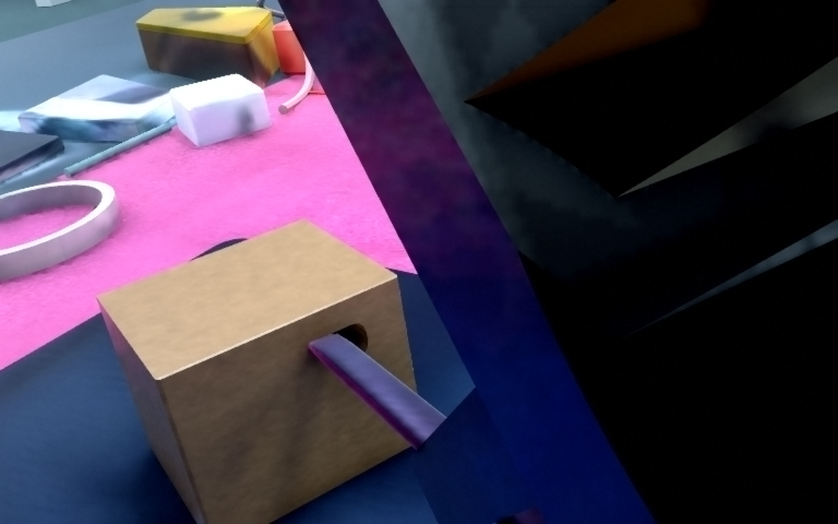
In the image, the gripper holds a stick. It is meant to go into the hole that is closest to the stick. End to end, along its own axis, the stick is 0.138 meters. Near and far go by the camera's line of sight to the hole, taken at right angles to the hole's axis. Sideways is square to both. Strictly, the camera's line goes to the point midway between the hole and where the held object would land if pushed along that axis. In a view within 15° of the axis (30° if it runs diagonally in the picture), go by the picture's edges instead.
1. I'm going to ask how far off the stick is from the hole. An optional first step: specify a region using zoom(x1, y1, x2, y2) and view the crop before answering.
zoom(220, 270, 390, 440)
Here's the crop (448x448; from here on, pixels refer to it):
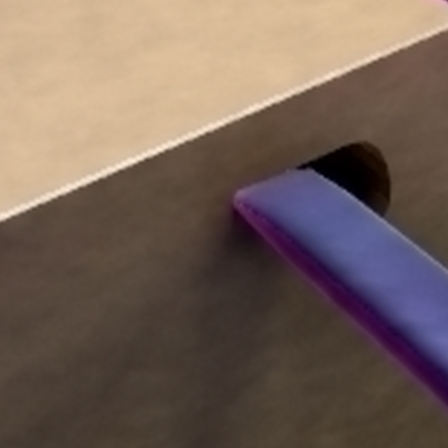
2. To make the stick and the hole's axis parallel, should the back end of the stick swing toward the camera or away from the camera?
away
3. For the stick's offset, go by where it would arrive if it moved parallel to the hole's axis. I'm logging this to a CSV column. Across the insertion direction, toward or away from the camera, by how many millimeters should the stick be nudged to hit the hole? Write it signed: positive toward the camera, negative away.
-6.7
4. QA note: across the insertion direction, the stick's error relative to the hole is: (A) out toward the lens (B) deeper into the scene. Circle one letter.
A
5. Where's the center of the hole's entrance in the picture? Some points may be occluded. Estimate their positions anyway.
[329, 201]
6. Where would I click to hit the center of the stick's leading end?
[268, 183]
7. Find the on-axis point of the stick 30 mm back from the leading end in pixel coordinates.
[403, 298]
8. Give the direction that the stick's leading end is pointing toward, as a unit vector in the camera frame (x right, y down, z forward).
[-0.43, -0.20, 0.88]
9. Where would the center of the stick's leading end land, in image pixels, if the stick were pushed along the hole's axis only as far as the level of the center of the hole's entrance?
[265, 181]
